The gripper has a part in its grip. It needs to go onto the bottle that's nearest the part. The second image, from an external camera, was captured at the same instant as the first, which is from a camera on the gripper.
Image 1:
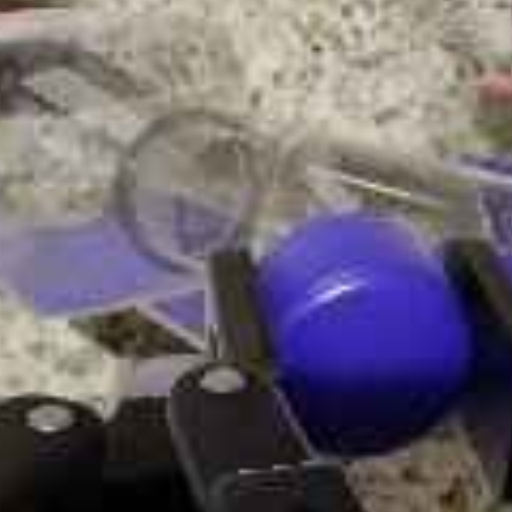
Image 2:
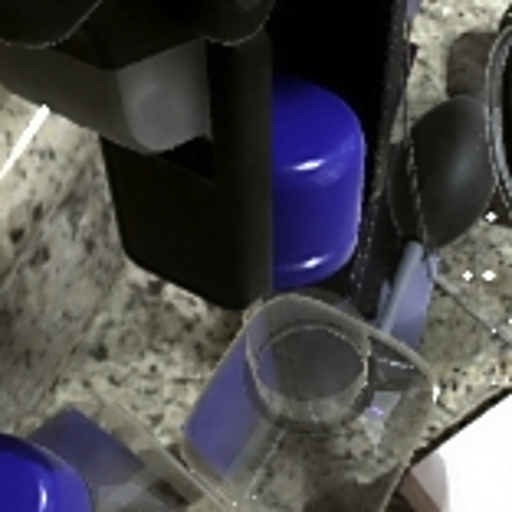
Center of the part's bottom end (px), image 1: (343, 309)
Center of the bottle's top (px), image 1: (241, 209)
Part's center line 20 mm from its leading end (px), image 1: (370, 374)
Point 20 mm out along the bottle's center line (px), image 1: (299, 230)
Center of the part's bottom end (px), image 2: (262, 226)
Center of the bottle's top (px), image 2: (308, 342)
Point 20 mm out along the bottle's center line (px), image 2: (305, 303)
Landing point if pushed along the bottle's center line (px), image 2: (278, 315)
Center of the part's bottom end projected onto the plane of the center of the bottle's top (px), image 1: (234, 259)
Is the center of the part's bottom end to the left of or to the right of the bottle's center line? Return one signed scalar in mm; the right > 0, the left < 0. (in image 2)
-6
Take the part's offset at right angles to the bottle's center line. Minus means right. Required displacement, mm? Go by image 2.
-6 mm
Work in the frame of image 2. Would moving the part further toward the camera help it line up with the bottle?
Yes
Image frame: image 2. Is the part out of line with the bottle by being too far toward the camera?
No
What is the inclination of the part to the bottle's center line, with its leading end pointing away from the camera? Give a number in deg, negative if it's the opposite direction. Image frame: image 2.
-22
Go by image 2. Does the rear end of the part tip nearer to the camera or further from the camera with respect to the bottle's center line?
Further
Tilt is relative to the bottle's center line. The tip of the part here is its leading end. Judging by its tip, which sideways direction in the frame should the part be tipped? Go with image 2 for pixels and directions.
Right
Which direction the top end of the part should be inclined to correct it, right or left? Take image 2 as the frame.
It should be inclined to the left.
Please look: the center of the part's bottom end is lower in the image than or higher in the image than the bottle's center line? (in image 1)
Lower
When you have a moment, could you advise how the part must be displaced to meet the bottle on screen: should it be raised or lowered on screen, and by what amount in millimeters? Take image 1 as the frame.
Raised, 9 mm
